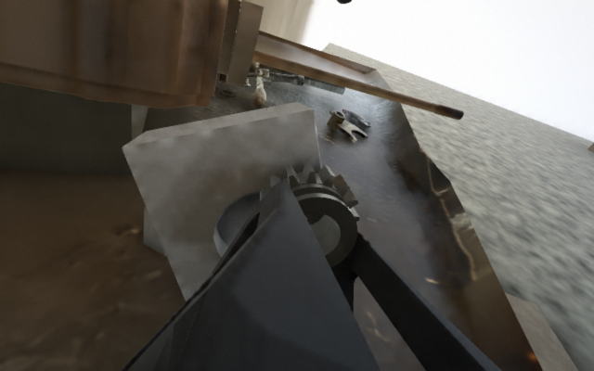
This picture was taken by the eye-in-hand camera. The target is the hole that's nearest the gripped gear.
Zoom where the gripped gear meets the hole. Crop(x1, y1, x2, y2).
crop(170, 51, 490, 371)
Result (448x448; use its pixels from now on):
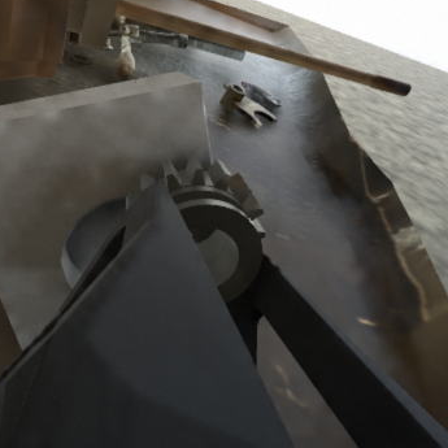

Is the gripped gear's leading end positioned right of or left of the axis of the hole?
Right

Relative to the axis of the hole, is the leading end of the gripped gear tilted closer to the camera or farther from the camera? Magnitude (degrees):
0°

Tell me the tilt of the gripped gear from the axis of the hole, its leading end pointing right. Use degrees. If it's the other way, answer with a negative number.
5

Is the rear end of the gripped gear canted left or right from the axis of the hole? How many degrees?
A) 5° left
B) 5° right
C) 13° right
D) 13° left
A

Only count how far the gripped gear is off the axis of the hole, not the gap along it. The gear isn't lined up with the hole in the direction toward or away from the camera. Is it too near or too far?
Too near

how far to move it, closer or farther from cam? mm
farther, 7 mm

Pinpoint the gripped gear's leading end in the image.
[189, 218]

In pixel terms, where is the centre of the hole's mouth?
[129, 257]

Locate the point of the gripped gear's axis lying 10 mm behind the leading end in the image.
[194, 235]

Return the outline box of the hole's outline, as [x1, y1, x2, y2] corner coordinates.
[62, 196, 193, 311]

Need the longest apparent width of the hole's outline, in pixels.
133

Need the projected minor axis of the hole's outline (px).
113

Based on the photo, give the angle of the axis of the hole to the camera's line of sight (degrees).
31

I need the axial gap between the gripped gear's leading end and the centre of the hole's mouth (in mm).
2

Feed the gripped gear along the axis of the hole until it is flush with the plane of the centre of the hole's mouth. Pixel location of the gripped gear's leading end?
[187, 215]
